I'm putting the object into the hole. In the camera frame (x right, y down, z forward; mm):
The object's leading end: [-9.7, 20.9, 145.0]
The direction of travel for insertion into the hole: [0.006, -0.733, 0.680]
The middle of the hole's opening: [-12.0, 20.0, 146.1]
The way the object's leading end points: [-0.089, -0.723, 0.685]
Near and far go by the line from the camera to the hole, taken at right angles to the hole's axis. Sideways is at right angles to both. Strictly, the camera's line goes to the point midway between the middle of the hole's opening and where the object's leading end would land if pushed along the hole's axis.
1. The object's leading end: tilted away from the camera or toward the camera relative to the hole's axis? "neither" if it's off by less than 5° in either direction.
neither
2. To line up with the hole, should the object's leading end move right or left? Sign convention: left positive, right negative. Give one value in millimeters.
+2.3
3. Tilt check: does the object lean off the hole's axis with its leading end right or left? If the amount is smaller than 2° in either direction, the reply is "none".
left
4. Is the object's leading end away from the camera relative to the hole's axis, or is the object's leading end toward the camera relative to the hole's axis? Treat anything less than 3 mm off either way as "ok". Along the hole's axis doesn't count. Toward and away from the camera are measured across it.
ok
